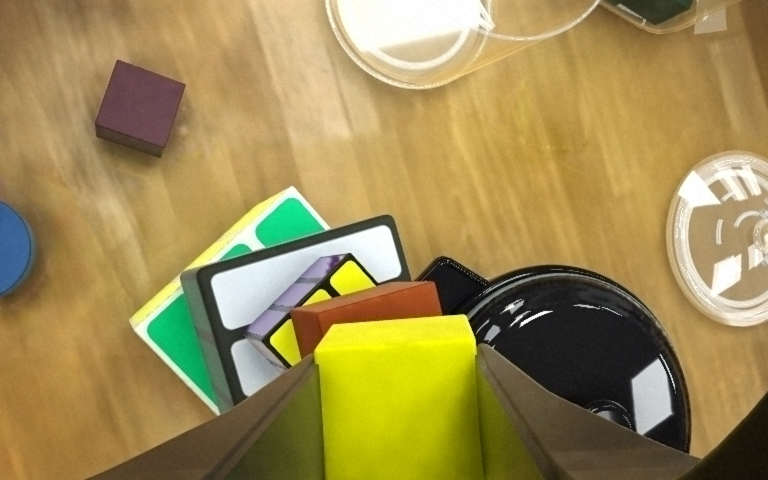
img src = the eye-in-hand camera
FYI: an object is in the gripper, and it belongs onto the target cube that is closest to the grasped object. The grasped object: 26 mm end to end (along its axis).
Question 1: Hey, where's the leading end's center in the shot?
(404, 385)
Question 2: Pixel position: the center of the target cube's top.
(392, 359)
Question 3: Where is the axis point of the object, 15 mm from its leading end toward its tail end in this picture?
(402, 406)
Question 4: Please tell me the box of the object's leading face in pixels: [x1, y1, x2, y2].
[331, 313, 476, 456]
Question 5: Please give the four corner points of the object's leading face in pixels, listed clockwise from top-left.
(331, 323), (466, 313), (476, 447), (342, 456)
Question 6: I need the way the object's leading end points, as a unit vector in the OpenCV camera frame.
[0.05, -0.05, 1.00]
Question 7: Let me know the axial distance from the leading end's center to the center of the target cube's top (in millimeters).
7
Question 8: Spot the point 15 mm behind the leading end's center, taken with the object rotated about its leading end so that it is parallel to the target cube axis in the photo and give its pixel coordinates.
(434, 396)
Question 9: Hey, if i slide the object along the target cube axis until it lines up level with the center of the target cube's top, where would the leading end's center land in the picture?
(391, 381)
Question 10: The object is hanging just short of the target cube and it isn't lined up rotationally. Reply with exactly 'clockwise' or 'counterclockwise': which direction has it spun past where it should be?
clockwise
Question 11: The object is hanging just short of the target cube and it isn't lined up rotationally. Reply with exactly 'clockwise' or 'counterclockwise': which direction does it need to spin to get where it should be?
counterclockwise
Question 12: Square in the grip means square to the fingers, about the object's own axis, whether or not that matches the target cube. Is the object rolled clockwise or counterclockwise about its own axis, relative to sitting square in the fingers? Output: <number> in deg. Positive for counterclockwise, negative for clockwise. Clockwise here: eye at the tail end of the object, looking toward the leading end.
1
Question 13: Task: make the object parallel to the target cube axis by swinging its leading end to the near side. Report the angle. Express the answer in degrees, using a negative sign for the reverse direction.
19
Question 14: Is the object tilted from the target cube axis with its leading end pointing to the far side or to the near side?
far side
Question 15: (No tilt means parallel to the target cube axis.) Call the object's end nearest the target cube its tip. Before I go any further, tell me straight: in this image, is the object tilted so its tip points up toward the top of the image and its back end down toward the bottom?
Yes
